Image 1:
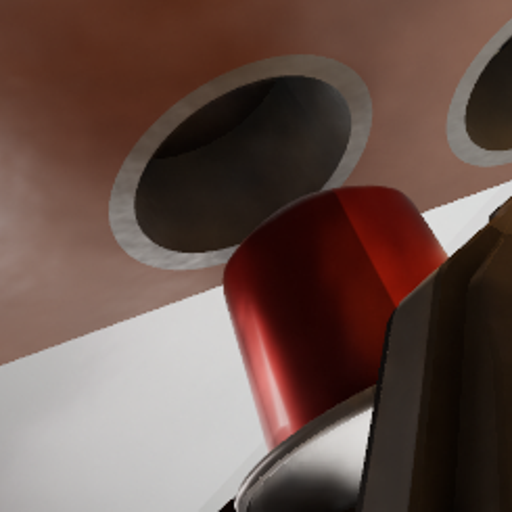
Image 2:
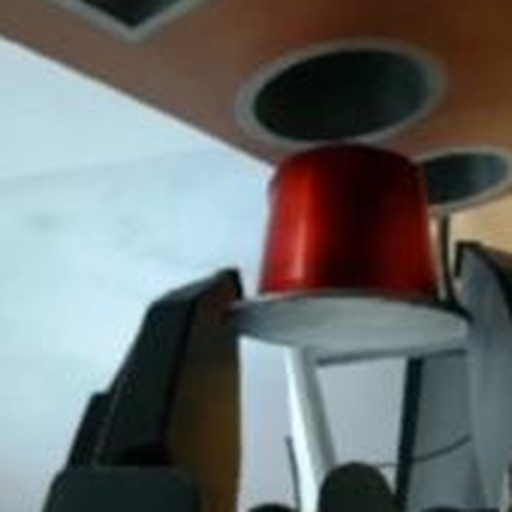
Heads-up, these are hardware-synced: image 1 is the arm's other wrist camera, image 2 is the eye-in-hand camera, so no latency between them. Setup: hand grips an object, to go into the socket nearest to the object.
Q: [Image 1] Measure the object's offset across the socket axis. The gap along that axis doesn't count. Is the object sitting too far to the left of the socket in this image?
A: No

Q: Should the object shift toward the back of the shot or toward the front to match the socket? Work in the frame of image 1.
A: Toward the front

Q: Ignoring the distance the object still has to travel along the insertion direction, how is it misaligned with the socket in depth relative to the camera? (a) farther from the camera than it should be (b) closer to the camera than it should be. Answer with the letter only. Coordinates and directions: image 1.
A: a

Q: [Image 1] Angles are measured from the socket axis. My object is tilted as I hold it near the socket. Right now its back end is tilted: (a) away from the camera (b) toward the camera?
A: a

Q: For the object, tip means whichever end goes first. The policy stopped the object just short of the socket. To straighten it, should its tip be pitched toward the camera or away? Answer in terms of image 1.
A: Its tip should be pitched away from the camera.

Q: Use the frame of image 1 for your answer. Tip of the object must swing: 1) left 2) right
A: 1

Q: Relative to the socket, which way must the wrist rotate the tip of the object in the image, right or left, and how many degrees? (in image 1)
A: Left, 8 degrees
